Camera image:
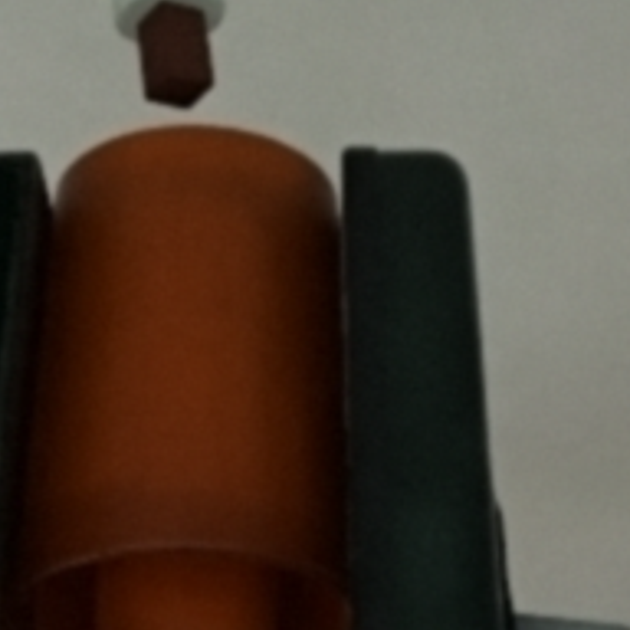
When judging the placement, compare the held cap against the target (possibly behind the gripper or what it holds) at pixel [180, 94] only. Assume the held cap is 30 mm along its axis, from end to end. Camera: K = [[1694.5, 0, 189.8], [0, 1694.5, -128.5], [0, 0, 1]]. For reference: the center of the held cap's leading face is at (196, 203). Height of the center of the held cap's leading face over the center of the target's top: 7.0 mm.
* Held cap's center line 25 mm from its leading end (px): (186, 605)
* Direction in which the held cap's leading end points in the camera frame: [0.02, -0.73, 0.68]
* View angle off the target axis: 58.4°
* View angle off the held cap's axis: 58.0°
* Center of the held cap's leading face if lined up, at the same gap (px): (192, 188)
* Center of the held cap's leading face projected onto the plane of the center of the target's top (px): (183, 109)
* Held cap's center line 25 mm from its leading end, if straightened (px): (250, 612)
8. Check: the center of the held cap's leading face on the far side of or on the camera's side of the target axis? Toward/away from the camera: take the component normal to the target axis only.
Far side
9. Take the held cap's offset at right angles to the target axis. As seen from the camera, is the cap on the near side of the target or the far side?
far
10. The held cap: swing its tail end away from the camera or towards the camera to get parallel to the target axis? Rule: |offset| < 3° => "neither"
Away
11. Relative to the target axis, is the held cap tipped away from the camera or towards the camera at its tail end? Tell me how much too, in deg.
Towards, 4.4°
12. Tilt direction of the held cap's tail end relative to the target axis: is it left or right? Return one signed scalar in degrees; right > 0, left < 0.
-7.7
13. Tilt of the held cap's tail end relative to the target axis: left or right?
Left
